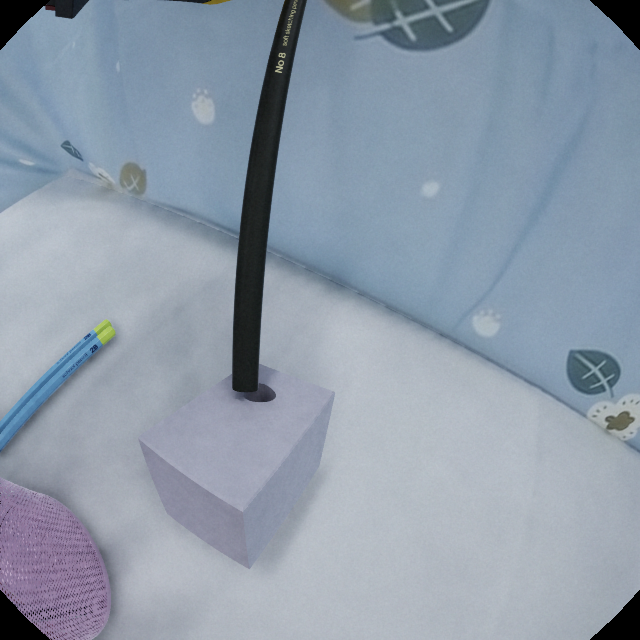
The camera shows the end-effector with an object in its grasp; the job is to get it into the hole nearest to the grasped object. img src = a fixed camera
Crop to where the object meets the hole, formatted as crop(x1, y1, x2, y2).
crop(160, 250, 340, 430)
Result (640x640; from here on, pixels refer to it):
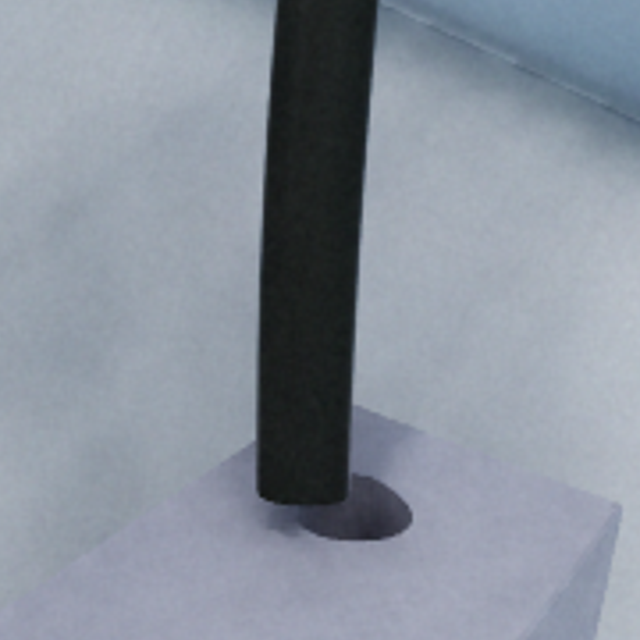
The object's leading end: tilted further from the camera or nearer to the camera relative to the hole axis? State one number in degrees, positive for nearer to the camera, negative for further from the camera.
10
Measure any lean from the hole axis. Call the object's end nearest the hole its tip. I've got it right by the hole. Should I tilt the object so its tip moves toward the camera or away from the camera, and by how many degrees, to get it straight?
Tip away from the camera, 10°
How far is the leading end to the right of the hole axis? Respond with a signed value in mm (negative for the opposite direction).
-4.1
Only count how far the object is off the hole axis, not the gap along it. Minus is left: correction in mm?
4.1 mm
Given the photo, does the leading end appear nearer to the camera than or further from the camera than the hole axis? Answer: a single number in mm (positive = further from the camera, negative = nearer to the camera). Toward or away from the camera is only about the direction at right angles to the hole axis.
-2.1
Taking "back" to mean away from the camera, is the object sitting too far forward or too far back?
too far forward
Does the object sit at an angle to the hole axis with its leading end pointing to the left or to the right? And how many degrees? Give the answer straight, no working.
0 deg
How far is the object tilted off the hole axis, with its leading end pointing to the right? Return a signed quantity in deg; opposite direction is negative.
0
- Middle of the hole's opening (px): (353, 508)
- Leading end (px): (302, 487)
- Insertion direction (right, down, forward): [-0.14, 0.93, 0.35]
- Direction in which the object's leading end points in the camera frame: [-0.10, 0.98, 0.19]
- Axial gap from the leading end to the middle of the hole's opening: 3.3 mm
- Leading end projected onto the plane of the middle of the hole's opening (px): (302, 521)
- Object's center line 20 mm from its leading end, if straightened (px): (310, 246)
